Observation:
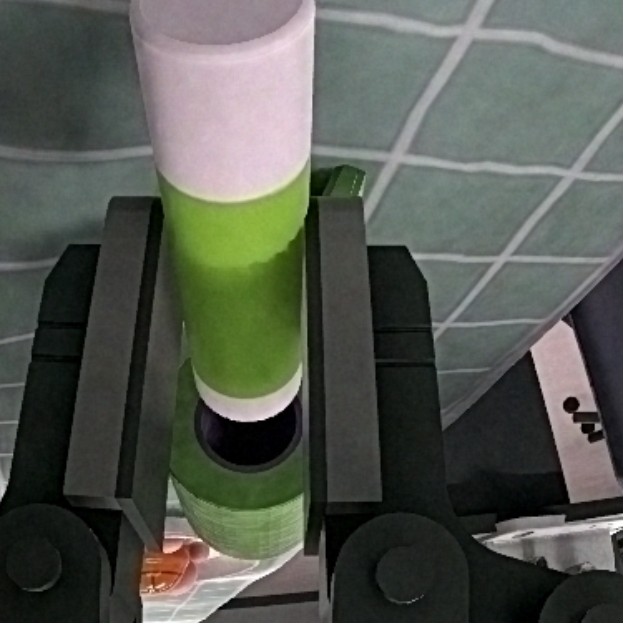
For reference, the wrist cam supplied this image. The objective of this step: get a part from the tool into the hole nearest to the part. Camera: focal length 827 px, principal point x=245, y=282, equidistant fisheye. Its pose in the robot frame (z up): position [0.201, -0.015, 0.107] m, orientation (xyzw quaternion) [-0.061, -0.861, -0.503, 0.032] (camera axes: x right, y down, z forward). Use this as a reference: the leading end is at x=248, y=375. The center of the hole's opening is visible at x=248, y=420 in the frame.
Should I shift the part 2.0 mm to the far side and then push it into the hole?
Not yet. Swing the part's back end 5° to the near side, pivoting on its leading end. Then make that move, and guide it straight in.

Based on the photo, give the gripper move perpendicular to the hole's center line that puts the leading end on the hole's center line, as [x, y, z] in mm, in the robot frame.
[0.2, 0.0, -2.0]

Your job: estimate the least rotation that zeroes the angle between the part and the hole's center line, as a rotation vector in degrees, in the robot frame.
[-5, 0, 0]

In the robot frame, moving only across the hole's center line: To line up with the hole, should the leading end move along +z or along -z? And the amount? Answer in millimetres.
-z, 2.0 mm

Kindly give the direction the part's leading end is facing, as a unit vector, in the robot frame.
[0.05, 1.00, 0.09]
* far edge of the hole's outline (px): x=246, y=376
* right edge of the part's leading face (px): x=301, y=372
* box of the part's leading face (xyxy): [195, 330, 301, 423]
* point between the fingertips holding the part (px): x=238, y=287
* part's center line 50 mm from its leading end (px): x=231, y=148
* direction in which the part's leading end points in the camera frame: [0.04, 0.57, 0.82]
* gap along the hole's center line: 25.7 mm
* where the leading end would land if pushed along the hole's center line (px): x=251, y=430
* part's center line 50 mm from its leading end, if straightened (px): x=238, y=180
